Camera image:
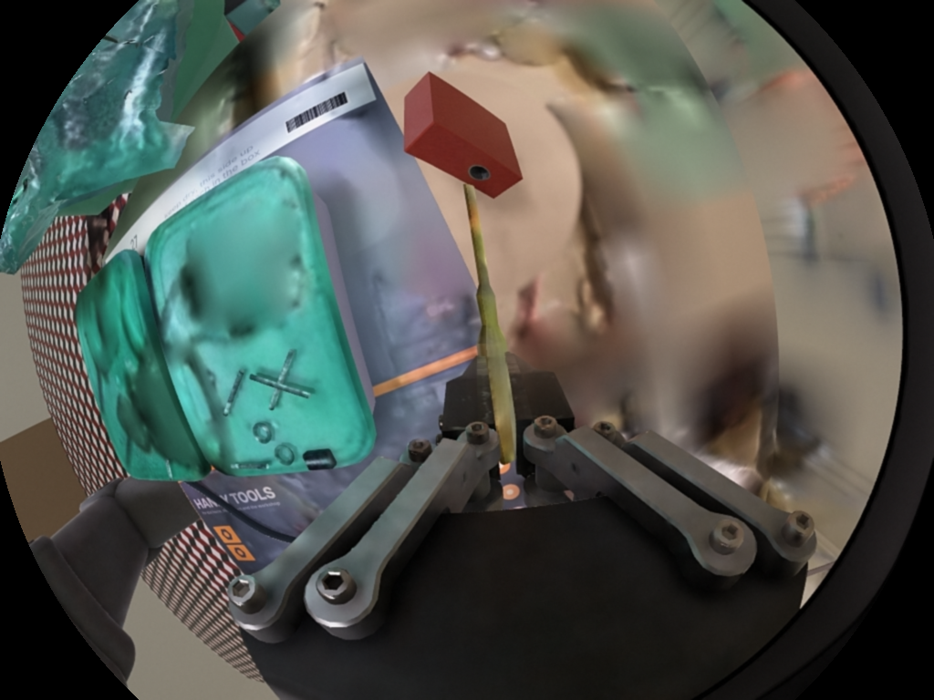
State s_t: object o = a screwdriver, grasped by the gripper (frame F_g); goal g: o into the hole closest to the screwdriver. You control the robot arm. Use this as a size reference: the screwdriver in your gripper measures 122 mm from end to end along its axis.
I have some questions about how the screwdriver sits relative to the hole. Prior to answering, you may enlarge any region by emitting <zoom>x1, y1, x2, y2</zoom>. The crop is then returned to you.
<zoom>430, 160, 540, 270</zoom>
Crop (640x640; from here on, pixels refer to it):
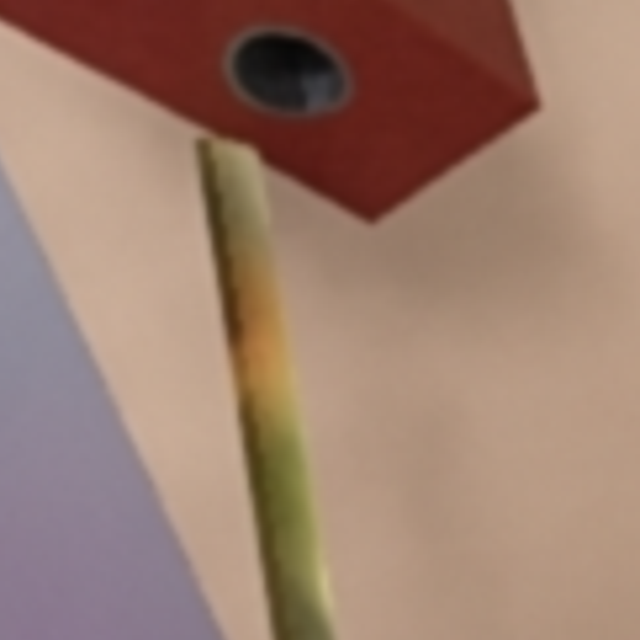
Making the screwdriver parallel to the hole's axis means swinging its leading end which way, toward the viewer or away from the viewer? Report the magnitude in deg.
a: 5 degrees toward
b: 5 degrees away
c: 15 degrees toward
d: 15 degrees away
d
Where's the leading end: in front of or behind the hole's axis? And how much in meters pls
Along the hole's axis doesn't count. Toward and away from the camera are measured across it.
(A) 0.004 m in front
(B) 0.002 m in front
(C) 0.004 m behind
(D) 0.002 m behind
C
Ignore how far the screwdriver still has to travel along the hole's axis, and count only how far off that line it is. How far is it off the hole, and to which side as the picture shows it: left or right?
6 mm to the left
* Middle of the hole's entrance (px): (288, 74)
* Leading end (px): (225, 146)
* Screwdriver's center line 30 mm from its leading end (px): (279, 506)
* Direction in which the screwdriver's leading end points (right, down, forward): [-0.13, -0.99, -0.01]
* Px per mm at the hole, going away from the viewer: 9.0
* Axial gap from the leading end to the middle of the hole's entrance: 0.002 m
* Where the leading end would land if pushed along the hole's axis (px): (221, 124)
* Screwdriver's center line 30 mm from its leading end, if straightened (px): (275, 459)
